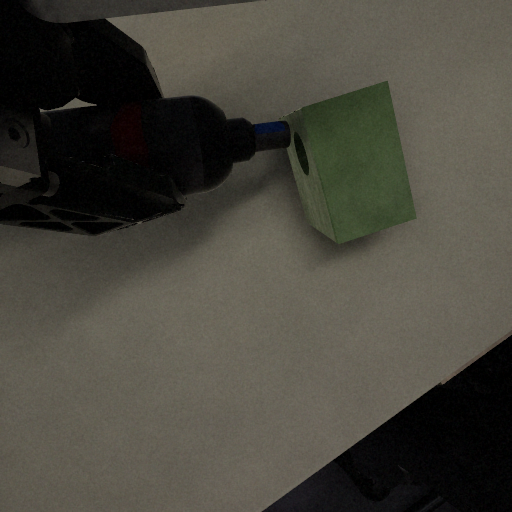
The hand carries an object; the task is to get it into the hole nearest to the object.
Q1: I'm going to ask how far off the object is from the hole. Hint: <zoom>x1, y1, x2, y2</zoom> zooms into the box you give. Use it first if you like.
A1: <zoom>110, 40, 330, 260</zoom>
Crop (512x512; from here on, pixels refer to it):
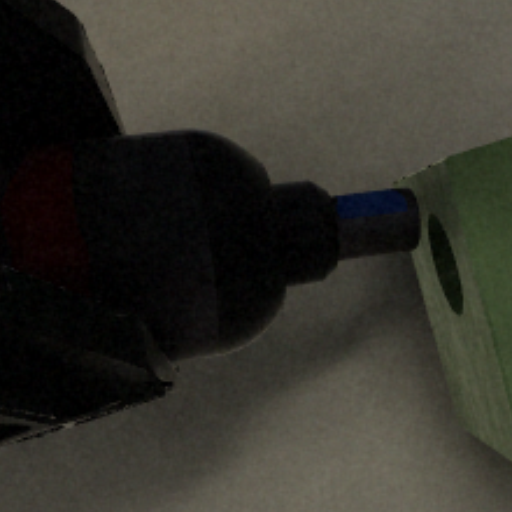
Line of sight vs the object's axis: 72 degrees
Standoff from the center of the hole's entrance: 0.0031 m
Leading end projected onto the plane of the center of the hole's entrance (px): x=429, y=213
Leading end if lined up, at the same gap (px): x=427, y=270

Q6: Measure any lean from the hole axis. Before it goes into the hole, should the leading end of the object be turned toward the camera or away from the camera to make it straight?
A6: toward

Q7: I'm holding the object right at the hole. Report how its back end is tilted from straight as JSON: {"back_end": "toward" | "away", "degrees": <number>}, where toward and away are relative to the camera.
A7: {"back_end": "toward", "degrees": 8}

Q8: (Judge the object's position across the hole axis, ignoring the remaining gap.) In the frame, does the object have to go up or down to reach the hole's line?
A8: It has to go down in the frame.

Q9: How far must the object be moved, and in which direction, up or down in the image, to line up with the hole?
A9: 8.9 mm down

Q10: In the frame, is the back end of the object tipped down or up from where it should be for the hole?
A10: up
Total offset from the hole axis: 0.0090 m
